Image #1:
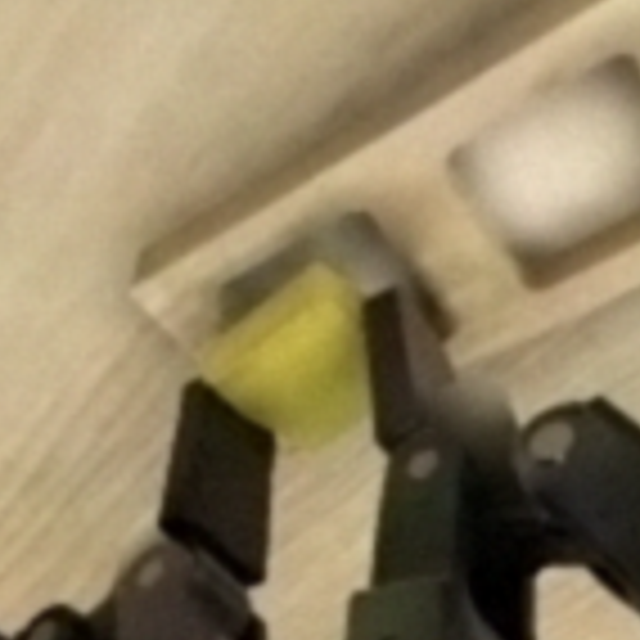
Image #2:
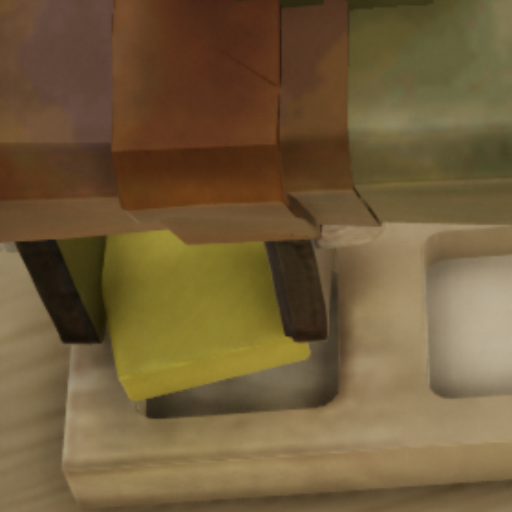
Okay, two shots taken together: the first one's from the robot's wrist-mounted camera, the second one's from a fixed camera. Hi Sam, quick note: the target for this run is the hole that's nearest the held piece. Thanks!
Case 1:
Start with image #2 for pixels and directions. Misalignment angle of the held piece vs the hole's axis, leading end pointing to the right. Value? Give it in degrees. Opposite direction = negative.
3
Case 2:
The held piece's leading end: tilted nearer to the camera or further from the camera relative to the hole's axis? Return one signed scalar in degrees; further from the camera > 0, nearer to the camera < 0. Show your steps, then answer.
Leading end at (206, 307)
10 mm back along its center line: (195, 282)
If it were straight, that would be at (196, 274)
The difference has a component of 6.6 px nearer to the camera
At about 4.77 px/mm, that's 6.6 / 4.77 = 1.4 mm
Its tail end leans asin(1.4 / 10) = 8° that way, so its leading end points further from the camera
Answer: 8
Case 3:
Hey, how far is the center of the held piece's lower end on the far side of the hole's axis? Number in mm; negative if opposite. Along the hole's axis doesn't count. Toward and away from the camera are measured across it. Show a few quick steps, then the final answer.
Image #2: leading end at (206, 307), hole at (238, 326)
Image #1: leading end at (312, 342), hole at (334, 314)
Let g be the gap along the axis, d the offset away from image #2's camera, and s the offset to the right in image #2
s ≈ -4.6 mm
In image #2 it looks 4.5 mm out along the axis: 0.57 g + 0.82 d + 0.01 s = 4.5
In image #1 it looks 5.1 mm out along the axis: 0.61 g - 0.55 d - 0.57 s = 5.1
Solving: g = 5.6 mm, d = 1.7 mm
Answer: 1.7
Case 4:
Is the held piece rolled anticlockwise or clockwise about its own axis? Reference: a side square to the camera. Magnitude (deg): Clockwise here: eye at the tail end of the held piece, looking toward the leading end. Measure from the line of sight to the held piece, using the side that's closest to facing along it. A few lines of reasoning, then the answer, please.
Across its leading end, its midline runs from (116, 329) to (294, 285)
Square to the camera, that would run from (120, 341) to (290, 273)
So it's rolled about 9° clockwise
Answer: Clockwise, 9°
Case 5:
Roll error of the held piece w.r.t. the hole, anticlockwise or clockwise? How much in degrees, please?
Anticlockwise, 11°
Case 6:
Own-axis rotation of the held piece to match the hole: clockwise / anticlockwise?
Clockwise
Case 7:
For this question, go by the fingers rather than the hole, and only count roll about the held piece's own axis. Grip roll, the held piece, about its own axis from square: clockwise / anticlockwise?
Anticlockwise
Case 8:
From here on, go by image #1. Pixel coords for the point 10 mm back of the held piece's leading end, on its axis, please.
(316, 381)
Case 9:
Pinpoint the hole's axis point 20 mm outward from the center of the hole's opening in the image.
(336, 383)
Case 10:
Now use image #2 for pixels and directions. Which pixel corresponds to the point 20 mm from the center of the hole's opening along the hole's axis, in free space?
(221, 260)
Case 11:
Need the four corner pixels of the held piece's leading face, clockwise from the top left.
(103, 256), (277, 213), (312, 360), (131, 405)
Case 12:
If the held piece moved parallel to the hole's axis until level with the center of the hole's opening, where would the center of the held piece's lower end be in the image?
(211, 325)
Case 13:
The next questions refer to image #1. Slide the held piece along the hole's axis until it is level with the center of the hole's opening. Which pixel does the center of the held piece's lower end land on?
(312, 324)
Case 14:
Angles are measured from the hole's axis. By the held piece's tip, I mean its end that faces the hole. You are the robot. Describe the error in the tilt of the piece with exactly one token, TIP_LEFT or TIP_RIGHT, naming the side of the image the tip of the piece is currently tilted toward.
TIP_LEFT
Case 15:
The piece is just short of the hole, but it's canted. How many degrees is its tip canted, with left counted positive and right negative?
+4°
